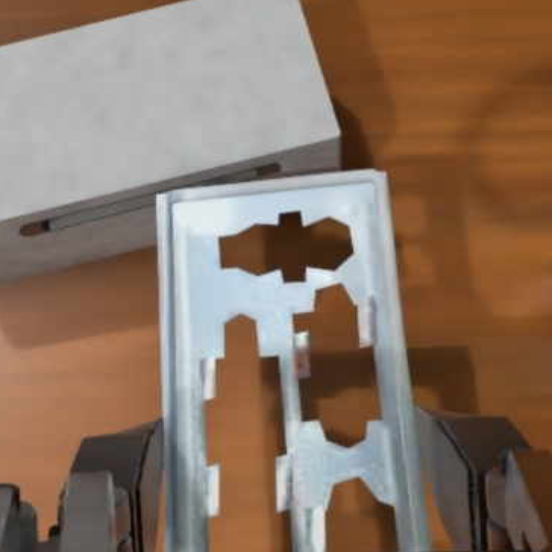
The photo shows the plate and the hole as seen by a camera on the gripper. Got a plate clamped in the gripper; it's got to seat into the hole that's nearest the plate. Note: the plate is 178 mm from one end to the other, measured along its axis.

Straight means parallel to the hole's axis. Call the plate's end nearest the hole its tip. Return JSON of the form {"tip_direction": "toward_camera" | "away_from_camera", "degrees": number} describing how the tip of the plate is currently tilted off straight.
{"tip_direction": "away_from_camera", "degrees": 1.6}

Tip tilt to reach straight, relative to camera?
1.6° toward the camera.

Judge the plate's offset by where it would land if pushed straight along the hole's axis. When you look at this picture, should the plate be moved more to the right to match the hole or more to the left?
left

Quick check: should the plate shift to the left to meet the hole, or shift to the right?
It should shift to the left.

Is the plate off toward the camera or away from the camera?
toward the camera

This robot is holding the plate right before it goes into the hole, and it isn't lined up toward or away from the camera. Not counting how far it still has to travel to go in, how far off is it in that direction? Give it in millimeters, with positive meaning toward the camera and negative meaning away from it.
+19 mm

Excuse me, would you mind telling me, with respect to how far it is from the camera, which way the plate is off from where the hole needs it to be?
Too near the camera

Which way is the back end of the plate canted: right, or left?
It's canted left.

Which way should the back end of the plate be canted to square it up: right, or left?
It should be canted right.
